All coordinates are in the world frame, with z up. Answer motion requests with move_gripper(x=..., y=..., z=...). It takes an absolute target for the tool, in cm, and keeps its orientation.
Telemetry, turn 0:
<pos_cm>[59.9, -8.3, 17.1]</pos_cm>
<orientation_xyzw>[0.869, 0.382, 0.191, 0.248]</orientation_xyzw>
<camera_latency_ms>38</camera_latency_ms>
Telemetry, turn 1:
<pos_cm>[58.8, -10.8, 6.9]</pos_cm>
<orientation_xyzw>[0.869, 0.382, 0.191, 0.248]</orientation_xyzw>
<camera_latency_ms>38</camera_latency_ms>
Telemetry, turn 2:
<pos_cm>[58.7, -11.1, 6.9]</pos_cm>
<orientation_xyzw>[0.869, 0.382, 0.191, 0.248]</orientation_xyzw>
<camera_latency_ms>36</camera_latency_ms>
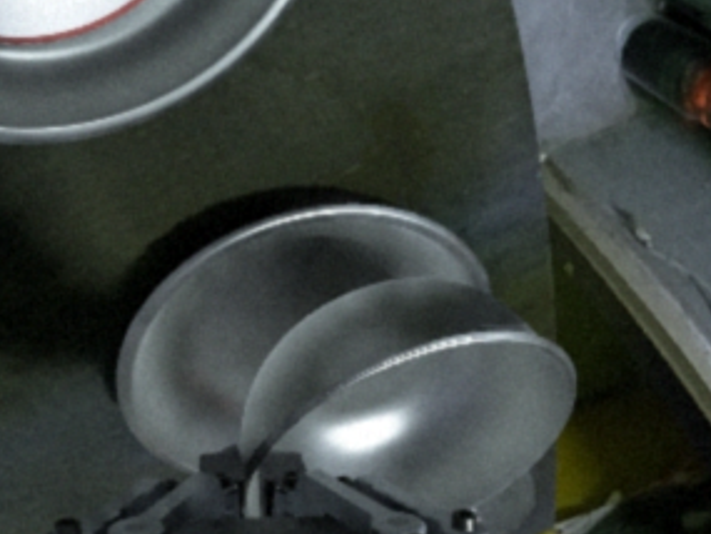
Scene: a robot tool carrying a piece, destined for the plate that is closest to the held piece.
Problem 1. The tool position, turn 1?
[58.8, -10.8, 6.9]
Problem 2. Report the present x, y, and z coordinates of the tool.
[58.7, -11.1, 6.9]
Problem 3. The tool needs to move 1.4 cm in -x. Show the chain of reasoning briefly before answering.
Now at [58.7, -11.1, 6.9]
Move by [-1.4, 0.0, 0.0]
x: 58.7 - 1.4 = 57.3
y: -11.1 + 0.0 = -11.1
z: 6.9 + 0.0 = 6.9
Final answer: move_gripper(x=57.3, y=-11.1, z=6.9)
